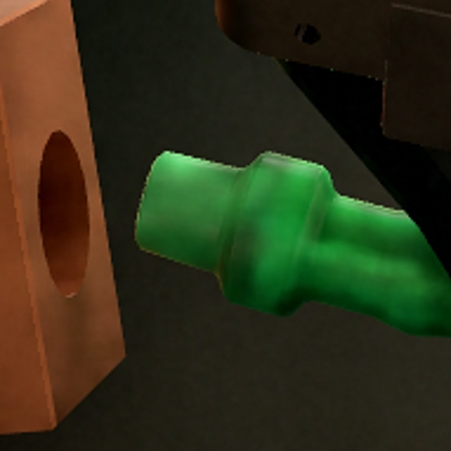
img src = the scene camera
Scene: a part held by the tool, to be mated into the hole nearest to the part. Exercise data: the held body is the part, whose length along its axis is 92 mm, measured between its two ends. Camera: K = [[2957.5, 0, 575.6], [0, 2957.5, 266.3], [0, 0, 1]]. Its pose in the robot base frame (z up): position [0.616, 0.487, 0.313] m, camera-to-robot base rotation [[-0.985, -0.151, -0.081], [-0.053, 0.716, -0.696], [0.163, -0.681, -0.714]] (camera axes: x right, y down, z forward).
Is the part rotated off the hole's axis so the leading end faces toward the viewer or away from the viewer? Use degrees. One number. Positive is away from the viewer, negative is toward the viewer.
-7
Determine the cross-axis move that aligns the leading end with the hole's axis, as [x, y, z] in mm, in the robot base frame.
[-0.2, 0.6, -0.7]
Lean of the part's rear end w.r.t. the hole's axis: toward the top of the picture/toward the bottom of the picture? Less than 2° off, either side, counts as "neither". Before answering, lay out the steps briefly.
Leading end at (148, 199)
30 mm back along its center line: (385, 262)
If it were straight, that would be at (387, 178)
The difference has a component of 83.4 px toward the bottom of the picture
At about 8.25 px/mm, that's 83.4 / 8.25 = 10.1 mm
Its rear end leans asin(10.1 / 30) = 20° that way, so its leading end points toward the top of the picture
=> Down
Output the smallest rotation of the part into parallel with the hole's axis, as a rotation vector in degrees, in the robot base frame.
[3, 19, 8]
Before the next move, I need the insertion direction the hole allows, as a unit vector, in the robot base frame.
[0.95, 0.00, -0.33]
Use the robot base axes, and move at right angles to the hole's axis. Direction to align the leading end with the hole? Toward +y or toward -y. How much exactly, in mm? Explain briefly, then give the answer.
Move toward the bottom of the picture ≈ 0.9 mm, along [-0.24, 0.69, -0.69]
Move away from the viewer ≈ 0.1 mm, along [-0.22, -0.73, -0.65]
y: 0.9 × 0.69 + 0.1 × -0.73 = 0.5 mm
=> +y, 0.5 mm
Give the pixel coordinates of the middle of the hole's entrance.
(64, 213)
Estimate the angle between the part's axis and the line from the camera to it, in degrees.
81°
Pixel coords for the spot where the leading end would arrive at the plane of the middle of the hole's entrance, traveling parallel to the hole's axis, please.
(63, 206)
